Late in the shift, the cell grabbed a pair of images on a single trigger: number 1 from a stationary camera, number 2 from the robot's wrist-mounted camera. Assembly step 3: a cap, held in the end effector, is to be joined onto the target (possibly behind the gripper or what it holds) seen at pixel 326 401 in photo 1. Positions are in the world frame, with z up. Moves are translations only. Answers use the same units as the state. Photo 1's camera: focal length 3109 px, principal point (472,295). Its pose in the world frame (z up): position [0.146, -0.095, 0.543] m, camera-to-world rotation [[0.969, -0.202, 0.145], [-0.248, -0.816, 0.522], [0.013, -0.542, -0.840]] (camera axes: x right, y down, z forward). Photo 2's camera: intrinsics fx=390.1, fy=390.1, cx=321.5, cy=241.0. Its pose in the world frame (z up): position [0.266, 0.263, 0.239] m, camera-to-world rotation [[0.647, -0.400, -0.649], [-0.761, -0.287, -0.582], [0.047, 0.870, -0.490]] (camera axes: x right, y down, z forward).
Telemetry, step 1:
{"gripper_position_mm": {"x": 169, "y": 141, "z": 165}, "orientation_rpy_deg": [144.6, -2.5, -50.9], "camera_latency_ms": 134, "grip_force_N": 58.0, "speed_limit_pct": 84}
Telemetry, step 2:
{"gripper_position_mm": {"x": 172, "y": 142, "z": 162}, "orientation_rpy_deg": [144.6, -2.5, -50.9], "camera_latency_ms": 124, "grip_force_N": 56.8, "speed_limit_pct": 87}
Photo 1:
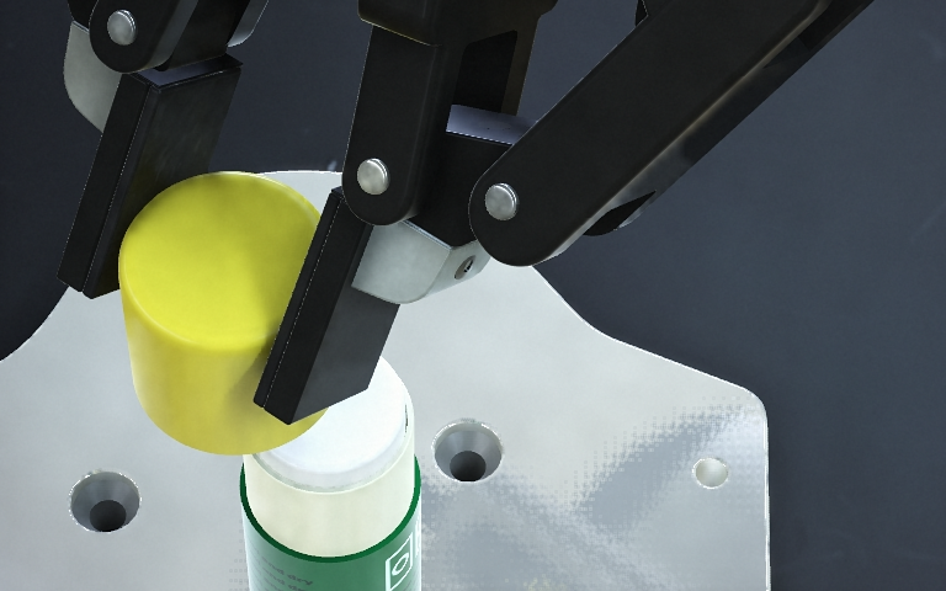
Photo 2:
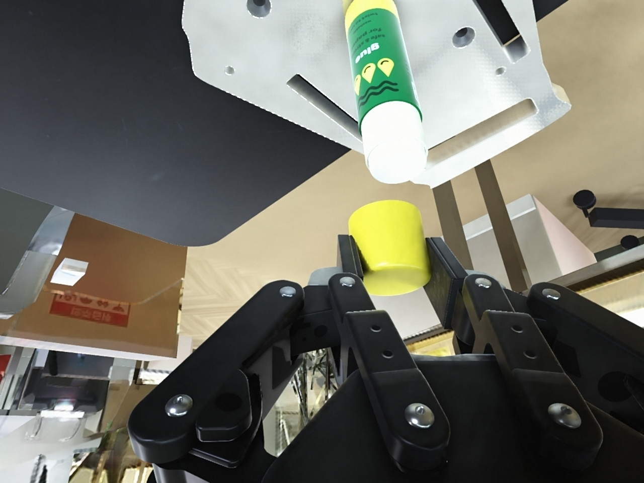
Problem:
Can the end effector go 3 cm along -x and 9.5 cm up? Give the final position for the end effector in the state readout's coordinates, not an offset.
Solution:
{"x": 142, "y": 142, "z": 257}
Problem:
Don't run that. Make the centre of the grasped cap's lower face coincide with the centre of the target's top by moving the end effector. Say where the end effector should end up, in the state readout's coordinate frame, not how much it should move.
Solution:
{"x": 185, "y": 144, "z": 142}
